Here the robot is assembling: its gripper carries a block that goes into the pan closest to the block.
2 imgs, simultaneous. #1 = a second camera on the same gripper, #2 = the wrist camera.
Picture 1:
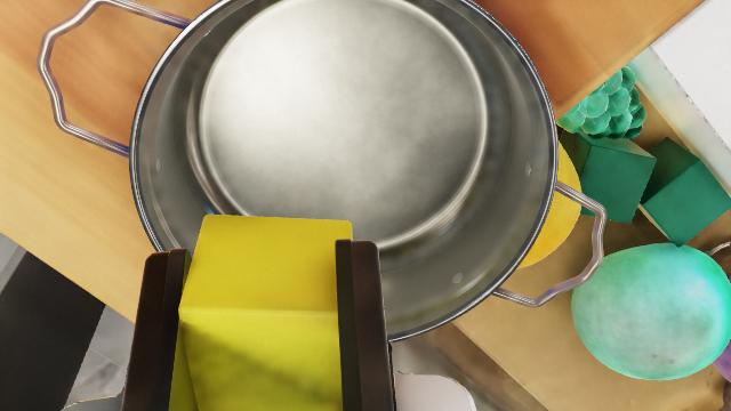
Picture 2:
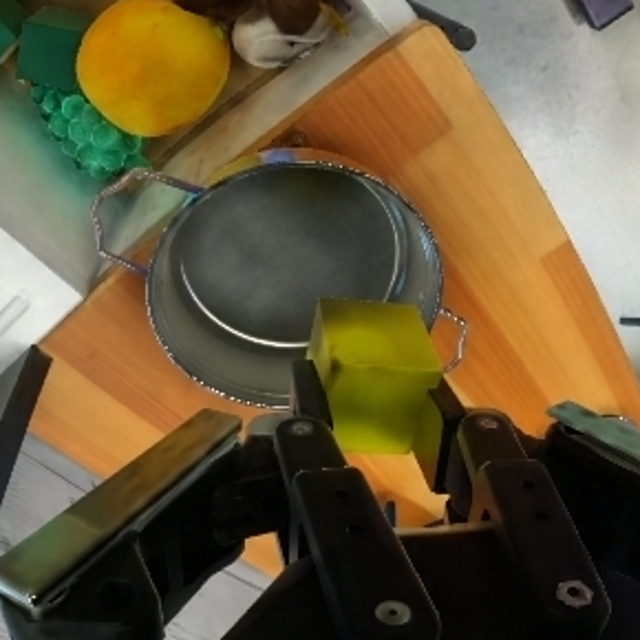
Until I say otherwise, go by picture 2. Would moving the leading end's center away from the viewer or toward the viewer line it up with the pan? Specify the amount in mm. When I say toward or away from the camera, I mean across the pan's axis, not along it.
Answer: away, 2 mm
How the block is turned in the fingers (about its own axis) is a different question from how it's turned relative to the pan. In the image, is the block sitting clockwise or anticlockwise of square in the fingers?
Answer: clockwise
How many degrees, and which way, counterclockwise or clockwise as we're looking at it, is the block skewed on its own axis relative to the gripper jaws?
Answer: 6.6 degrees clockwise
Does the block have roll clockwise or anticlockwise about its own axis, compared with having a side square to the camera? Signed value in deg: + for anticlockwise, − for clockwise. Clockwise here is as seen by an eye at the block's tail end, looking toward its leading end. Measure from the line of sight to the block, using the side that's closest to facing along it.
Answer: -23.8
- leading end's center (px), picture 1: (277, 280)
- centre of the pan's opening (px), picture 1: (346, 183)
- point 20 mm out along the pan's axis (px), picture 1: (349, 228)
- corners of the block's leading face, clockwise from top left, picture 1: (204, 212), (352, 218), (342, 341), (208, 336)
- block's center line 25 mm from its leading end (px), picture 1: (268, 366)
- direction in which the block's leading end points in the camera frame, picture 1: [-0.04, -0.51, 0.86]
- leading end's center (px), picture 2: (357, 344)
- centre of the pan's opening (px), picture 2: (296, 302)
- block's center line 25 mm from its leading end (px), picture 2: (372, 403)
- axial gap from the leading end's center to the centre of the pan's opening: 29 mm
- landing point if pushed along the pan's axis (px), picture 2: (343, 288)
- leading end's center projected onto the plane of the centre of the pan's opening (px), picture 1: (284, 208)
